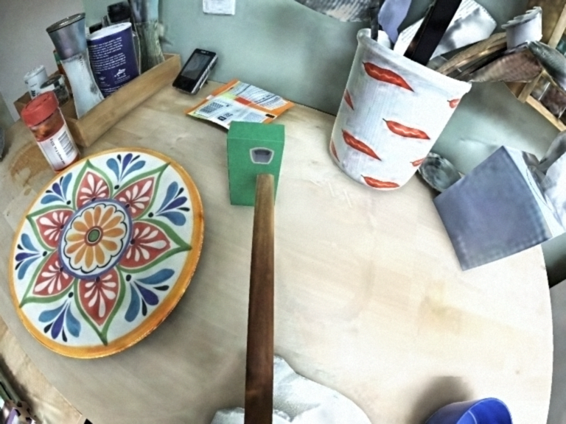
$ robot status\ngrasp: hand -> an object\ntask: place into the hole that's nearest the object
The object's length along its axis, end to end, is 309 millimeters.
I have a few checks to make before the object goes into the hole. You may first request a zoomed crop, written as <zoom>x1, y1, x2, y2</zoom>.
<zoom>220, 110, 330, 220</zoom>
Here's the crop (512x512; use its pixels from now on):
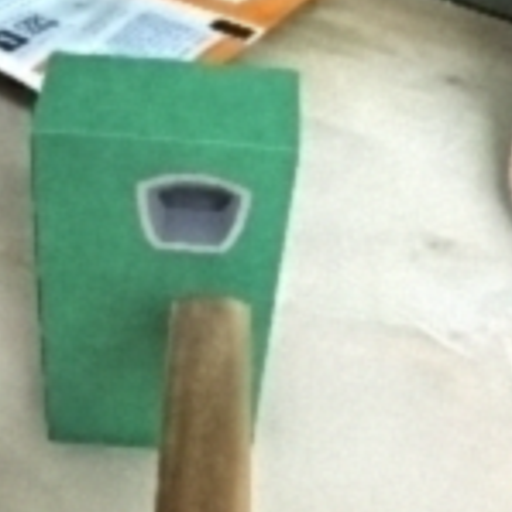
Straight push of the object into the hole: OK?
Not yet. Move the object 4.8 mm to the left and 7.3 mm toward the viewer. Then push it straight in.
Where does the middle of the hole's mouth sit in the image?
(192, 213)
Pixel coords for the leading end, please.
(210, 316)
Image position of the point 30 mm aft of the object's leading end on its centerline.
(203, 446)
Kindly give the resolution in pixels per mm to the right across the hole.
5.2
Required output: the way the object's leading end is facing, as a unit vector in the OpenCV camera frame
[-0.01, -0.82, 0.57]
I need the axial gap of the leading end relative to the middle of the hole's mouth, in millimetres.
20.0 mm
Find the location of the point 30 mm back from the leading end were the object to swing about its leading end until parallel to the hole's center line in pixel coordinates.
(201, 445)
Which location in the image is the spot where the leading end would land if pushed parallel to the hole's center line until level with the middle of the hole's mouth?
(215, 242)
